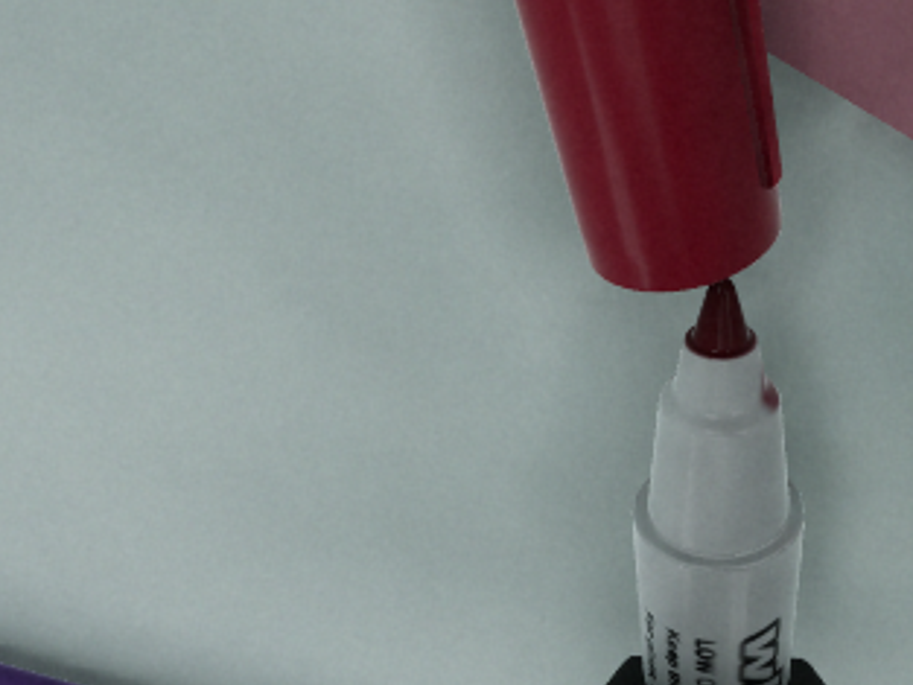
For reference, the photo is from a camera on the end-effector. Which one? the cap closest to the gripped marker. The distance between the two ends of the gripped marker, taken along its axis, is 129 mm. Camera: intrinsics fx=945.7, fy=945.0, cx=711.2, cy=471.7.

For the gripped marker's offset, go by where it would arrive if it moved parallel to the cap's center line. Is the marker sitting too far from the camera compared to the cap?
No
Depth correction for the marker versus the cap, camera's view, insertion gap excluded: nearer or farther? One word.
farther
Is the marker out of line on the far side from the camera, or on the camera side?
On the camera side, 3.3 mm.
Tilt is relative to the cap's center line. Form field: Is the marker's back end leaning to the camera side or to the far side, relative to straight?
The back end leans 2.7° to the camera side.
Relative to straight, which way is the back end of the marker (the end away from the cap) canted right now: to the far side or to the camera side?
Camera side
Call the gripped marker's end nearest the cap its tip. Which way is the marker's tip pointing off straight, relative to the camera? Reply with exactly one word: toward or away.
away
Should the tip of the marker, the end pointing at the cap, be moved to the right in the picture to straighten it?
No
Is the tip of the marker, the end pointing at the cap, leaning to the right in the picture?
Yes
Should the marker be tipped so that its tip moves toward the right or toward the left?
Its tip should move toward the left.
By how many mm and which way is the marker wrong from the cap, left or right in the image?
2.2 mm right
